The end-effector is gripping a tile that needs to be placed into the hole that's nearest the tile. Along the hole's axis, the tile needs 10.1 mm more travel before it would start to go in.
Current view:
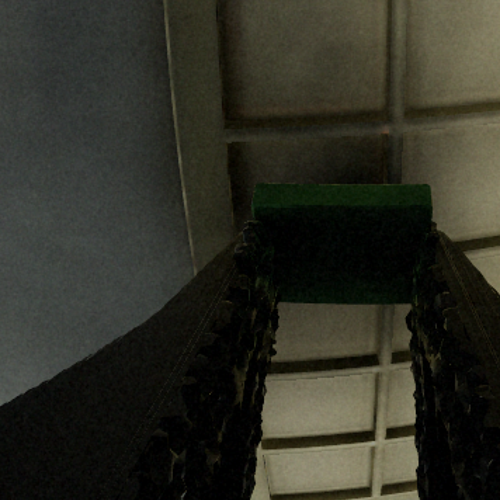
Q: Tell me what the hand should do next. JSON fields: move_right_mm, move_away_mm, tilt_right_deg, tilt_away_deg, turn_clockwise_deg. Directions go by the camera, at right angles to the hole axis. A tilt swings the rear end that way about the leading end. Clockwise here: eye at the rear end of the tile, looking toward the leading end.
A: {"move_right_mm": -4.9, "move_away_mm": -0.4, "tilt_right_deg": 11, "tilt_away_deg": -14, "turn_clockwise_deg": 2}

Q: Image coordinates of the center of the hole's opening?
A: x=309, y=207

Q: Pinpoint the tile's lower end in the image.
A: x=344, y=238

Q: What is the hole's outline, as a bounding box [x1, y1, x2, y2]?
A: [223, 132, 389, 271]

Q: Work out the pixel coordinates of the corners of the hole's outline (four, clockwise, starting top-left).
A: x=223, y=141, x=389, y=132, x=385, y=262, x=236, y=271

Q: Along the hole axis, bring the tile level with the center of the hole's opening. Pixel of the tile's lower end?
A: x=337, y=205
